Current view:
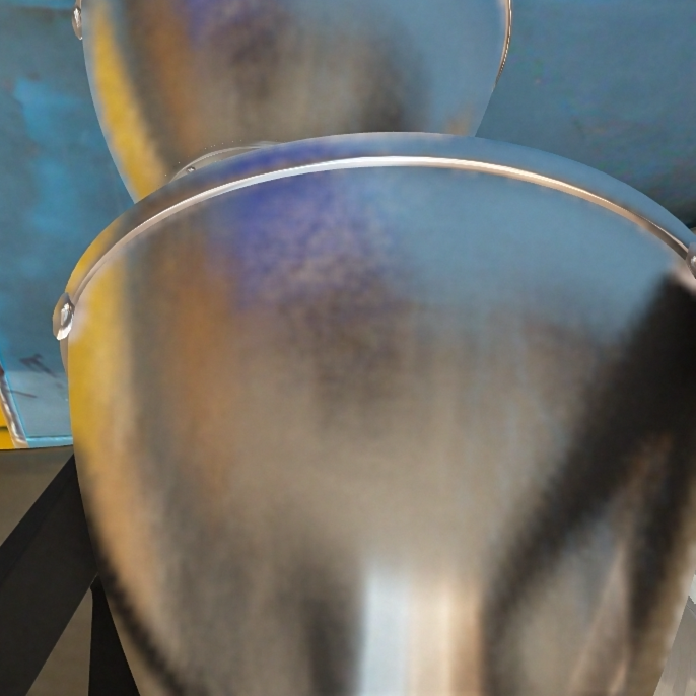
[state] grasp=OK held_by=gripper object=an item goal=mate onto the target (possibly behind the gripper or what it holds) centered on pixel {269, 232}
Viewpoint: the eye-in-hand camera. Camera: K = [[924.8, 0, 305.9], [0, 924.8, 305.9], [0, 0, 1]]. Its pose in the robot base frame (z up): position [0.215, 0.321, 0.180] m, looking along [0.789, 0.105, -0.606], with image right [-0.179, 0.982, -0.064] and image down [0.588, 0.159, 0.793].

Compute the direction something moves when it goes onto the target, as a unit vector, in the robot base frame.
[0.00, 0.00, -1.00]
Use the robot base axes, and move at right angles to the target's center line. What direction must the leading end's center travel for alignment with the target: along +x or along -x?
+x
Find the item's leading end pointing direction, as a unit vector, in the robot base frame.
[-0.01, -0.02, -1.00]
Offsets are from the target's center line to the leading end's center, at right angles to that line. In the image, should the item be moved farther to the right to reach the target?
No
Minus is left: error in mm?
15 mm
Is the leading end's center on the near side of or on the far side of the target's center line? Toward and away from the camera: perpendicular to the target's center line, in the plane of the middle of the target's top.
Near side
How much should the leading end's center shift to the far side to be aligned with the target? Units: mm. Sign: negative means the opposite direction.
9
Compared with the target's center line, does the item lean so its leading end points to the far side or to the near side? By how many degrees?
0°
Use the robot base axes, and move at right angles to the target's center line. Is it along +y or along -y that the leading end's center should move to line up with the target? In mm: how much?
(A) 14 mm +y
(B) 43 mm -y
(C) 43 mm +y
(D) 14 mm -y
D
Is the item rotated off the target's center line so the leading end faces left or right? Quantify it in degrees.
Left, 1°
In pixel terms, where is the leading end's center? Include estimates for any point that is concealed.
(386, 370)
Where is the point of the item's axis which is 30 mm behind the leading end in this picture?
(387, 645)
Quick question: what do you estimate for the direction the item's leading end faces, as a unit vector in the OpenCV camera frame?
[0.05, -0.80, 0.60]
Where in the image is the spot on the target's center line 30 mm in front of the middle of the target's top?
(247, 423)
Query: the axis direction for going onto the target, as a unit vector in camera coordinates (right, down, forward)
[0.06, -0.79, 0.61]
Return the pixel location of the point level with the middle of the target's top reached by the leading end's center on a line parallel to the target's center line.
(388, 195)
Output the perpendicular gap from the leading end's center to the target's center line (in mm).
18 mm
